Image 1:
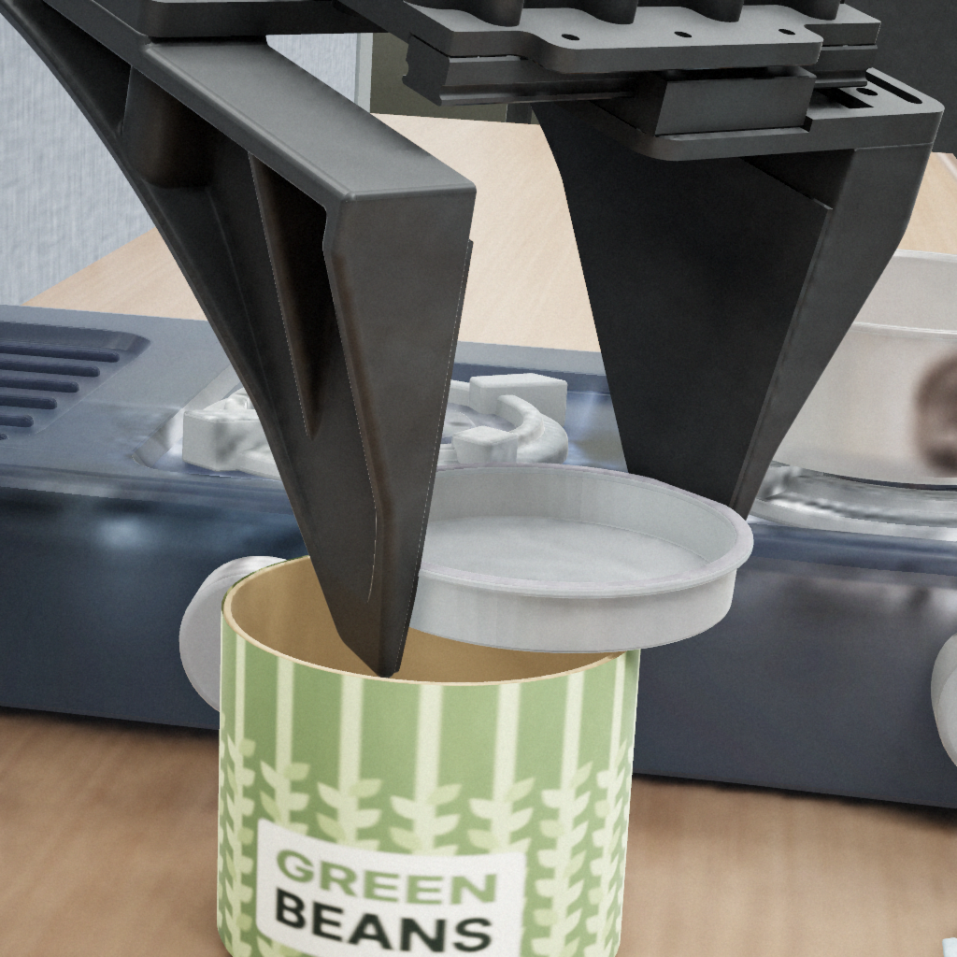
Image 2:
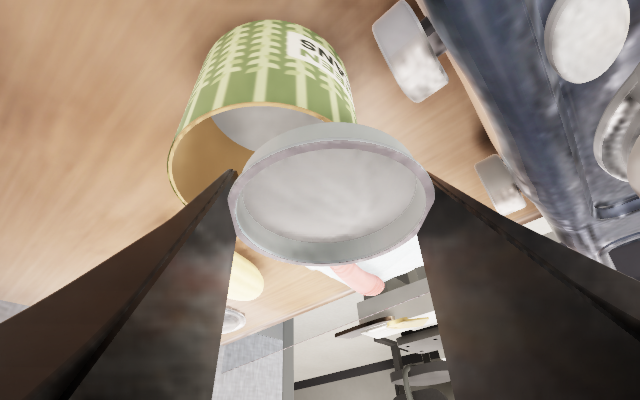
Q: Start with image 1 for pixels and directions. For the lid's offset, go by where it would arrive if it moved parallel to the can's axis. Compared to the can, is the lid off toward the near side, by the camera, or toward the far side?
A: Toward the far side, 10.5 mm.
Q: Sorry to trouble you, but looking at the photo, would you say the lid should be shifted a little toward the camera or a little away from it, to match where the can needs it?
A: toward
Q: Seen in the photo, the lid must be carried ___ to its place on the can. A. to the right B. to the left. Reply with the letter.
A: B
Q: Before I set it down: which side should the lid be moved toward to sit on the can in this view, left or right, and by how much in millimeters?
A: Left, 16.3 millimeters
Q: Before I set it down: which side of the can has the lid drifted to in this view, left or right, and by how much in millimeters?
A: Right, 16.3 millimeters
